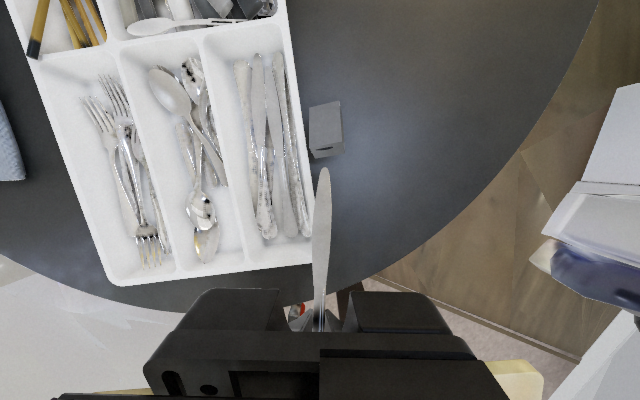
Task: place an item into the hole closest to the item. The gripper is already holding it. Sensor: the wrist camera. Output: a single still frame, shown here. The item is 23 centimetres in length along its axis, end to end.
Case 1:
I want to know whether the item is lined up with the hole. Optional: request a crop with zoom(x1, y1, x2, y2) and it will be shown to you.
zoom(270, 140, 370, 240)
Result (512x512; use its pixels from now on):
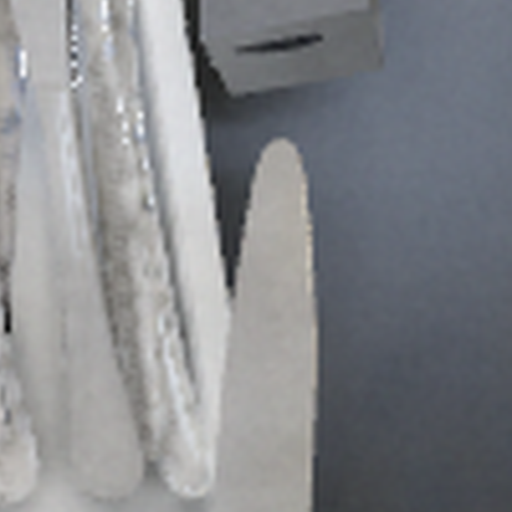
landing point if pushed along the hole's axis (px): (277, 62)
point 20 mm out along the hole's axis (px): (281, 130)
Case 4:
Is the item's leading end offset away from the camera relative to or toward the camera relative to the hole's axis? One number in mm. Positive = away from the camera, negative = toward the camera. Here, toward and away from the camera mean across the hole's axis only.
5.6
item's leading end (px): (280, 140)
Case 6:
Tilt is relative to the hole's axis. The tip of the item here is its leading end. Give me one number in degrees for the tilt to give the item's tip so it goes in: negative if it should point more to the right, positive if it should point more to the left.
+3°
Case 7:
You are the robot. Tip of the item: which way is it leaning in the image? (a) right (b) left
a
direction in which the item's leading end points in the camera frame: [0.04, -0.93, 0.37]
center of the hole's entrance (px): (278, 46)
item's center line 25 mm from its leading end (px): (276, 252)
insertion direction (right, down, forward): [-0.02, -0.93, 0.37]
